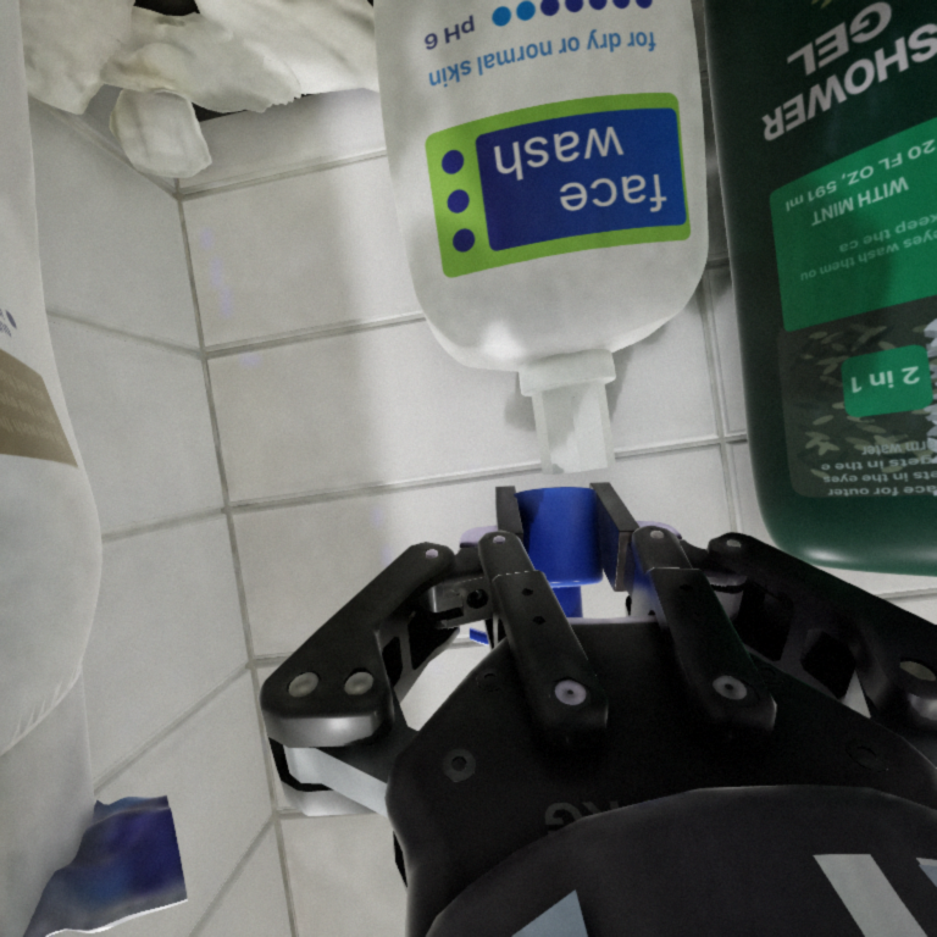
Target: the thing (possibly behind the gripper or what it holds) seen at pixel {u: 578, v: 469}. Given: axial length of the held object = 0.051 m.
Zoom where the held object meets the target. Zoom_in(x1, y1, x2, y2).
zoom_in(490, 450, 680, 640)
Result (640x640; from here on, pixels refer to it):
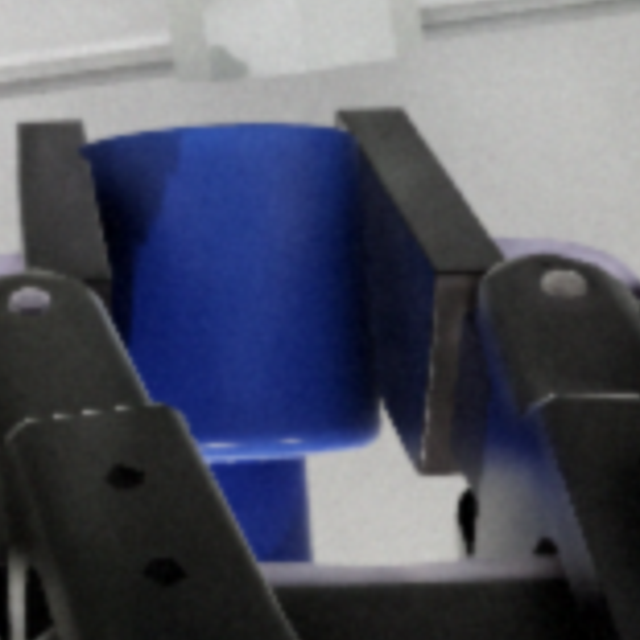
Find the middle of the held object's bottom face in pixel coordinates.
(211, 146)
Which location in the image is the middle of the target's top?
(299, 65)
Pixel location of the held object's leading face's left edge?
(66, 156)
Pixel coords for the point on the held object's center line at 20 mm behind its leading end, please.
(225, 338)
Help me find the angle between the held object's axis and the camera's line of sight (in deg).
81.7
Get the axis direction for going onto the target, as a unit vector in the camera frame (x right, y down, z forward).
[-0.14, -0.99, -0.02]
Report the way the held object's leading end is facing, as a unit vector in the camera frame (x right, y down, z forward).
[-0.03, -0.98, 0.21]
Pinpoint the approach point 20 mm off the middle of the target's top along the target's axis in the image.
(326, 254)
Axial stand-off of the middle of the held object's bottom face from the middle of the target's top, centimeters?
0.73 cm
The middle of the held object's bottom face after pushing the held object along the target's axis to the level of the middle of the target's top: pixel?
(202, 78)
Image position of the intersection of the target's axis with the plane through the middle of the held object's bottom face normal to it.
(309, 134)
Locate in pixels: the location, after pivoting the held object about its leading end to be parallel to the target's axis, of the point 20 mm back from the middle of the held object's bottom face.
(238, 333)
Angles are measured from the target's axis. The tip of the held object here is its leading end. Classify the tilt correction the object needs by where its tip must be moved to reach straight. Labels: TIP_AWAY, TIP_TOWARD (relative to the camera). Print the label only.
TIP_TOWARD
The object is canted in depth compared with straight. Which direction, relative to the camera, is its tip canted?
Away from the camera
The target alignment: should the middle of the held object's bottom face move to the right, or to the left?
right
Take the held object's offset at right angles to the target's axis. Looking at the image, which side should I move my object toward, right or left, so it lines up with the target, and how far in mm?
Right, 10.0 mm
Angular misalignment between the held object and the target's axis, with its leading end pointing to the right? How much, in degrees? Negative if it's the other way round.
3.5
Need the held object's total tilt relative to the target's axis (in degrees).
14.5
